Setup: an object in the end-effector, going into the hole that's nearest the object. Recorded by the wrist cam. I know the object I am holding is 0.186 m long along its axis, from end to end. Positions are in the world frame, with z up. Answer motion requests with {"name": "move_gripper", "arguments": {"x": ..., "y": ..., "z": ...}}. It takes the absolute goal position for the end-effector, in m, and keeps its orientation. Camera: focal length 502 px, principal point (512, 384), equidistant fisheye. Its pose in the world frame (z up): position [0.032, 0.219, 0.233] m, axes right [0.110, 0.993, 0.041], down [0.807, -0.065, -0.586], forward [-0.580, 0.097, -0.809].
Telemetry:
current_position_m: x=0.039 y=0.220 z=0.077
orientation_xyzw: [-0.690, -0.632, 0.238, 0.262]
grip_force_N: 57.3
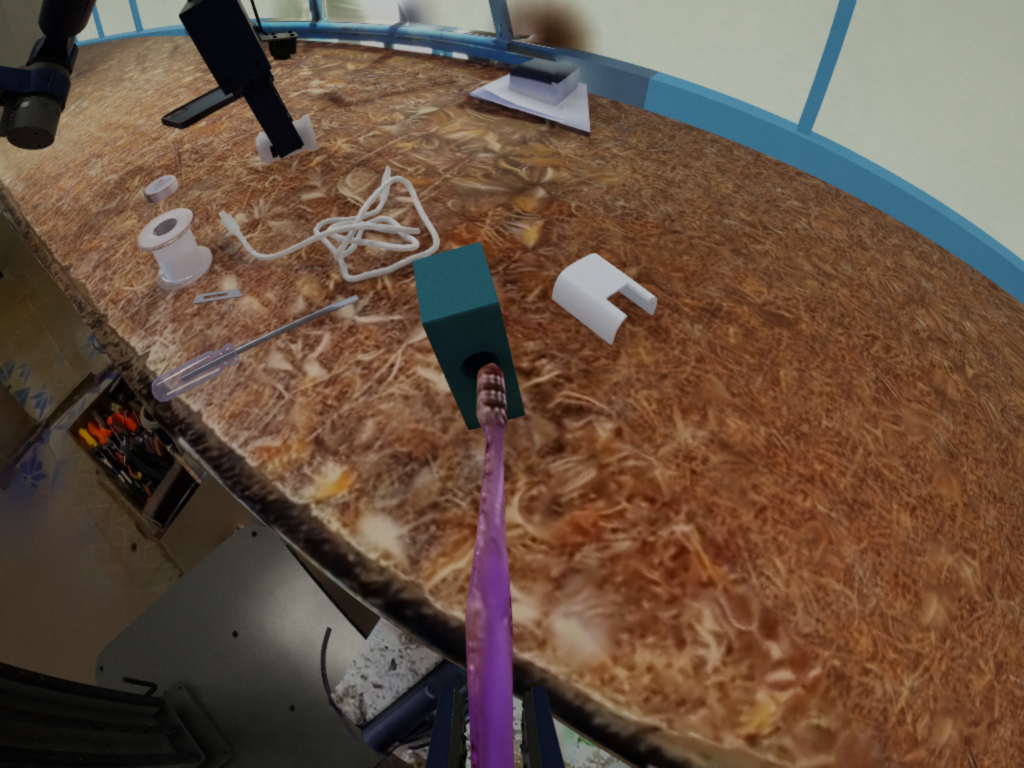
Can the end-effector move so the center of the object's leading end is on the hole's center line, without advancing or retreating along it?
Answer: {"name": "move_gripper", "arguments": {"x": 0.040, "y": 0.216, "z": 0.075}}
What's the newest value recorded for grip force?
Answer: 57.3 N
